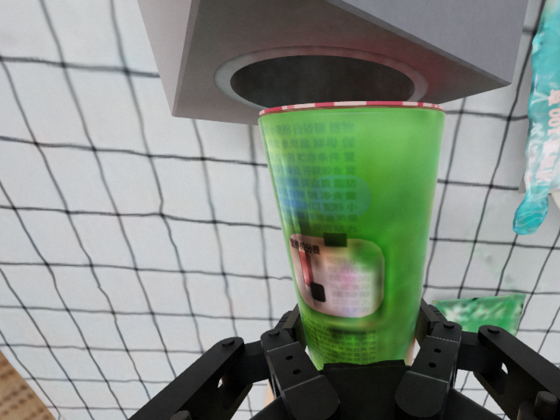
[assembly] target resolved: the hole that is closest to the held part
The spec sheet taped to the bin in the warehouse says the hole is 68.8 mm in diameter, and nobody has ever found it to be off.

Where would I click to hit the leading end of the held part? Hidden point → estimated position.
(352, 112)
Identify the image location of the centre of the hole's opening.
(327, 95)
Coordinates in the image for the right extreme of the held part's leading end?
(439, 110)
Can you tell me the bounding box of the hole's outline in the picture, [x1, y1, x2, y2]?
[230, 55, 415, 115]
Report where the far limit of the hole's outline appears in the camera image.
(331, 115)
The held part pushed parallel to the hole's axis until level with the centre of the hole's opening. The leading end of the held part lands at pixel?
(352, 87)
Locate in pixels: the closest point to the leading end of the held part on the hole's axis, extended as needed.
(328, 118)
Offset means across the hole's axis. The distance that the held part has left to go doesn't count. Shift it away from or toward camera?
Away
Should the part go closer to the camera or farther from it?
Farther
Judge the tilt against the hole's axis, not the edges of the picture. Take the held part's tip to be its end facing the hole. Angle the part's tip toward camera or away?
away
